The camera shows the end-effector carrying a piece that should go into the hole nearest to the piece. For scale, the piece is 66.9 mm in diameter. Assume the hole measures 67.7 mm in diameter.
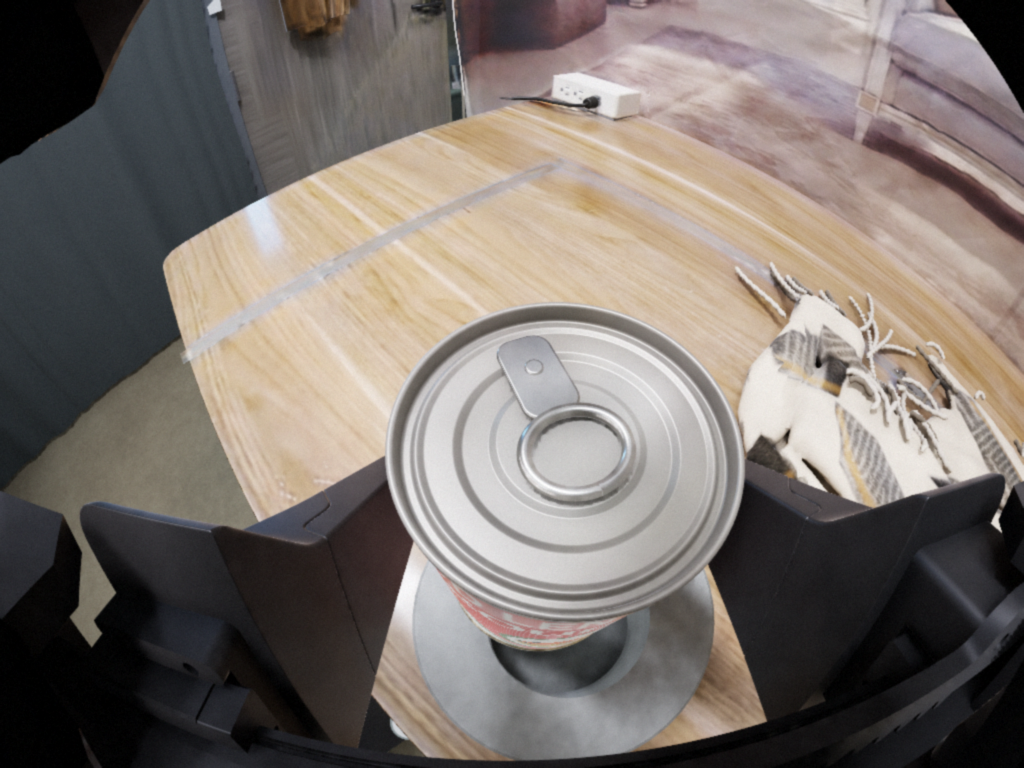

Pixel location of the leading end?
(538, 565)
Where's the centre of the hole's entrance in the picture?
(569, 618)
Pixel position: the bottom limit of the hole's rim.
(572, 697)
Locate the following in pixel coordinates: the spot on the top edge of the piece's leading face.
(536, 487)
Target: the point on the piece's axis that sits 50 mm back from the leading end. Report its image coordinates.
(549, 524)
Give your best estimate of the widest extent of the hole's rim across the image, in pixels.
164 px
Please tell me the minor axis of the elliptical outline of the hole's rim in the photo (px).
156 px
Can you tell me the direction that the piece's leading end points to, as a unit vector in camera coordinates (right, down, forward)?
[0.00, 0.61, 0.80]
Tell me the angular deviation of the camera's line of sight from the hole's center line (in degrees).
10°
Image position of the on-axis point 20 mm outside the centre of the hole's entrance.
(577, 612)
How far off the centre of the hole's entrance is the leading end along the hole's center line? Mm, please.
Hard to tell when looking along the axis: roughly 7 to 26 mm. A side view would settle it.
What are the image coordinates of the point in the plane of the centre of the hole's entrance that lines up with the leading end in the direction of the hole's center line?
(536, 573)
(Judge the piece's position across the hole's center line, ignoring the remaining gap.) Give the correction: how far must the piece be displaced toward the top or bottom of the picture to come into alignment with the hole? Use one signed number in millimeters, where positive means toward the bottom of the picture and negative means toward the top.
+19.4 mm
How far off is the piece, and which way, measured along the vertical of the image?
19.4 mm toward the top
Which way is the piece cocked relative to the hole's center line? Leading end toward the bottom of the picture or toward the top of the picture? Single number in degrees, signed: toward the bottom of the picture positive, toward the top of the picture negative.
1
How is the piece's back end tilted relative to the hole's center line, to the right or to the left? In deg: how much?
0°
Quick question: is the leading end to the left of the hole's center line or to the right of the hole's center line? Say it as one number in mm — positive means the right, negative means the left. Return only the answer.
-13.4
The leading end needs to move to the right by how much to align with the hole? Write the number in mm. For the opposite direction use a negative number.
13.4
